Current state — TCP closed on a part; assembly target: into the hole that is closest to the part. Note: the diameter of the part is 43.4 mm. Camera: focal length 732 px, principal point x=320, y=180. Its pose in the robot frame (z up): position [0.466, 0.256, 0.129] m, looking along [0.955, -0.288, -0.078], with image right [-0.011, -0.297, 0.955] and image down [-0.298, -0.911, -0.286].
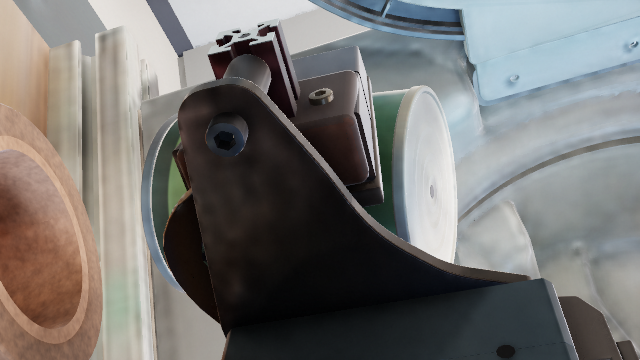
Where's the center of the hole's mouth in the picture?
x=36, y=238
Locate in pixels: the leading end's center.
x=195, y=202
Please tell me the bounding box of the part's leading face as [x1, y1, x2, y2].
[139, 111, 240, 295]
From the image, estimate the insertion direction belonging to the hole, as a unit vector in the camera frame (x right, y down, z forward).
[-0.95, 0.29, 0.08]
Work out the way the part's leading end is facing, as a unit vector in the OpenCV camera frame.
[-0.92, 0.05, 0.39]
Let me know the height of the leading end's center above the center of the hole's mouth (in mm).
40.0 mm
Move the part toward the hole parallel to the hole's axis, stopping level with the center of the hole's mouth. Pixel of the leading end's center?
x=39, y=249
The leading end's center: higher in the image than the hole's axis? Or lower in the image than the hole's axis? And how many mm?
Lower, 2.9 mm
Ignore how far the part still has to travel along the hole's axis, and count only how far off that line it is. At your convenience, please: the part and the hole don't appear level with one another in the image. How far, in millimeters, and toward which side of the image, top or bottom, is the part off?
Toward the bottom, 2.9 mm
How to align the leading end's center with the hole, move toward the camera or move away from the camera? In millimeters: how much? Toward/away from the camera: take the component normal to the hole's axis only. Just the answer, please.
Away, 0.4 mm
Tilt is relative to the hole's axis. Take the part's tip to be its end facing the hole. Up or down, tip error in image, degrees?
Up 12°
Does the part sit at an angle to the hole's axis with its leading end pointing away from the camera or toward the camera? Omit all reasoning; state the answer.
Away
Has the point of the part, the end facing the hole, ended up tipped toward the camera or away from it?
Away from it
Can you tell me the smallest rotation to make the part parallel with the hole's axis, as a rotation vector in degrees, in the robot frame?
[-7, 21, 0]
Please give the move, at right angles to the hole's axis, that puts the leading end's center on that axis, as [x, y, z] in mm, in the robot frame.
[1.2, 2.7, 0.0]
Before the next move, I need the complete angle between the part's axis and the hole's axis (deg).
22 degrees
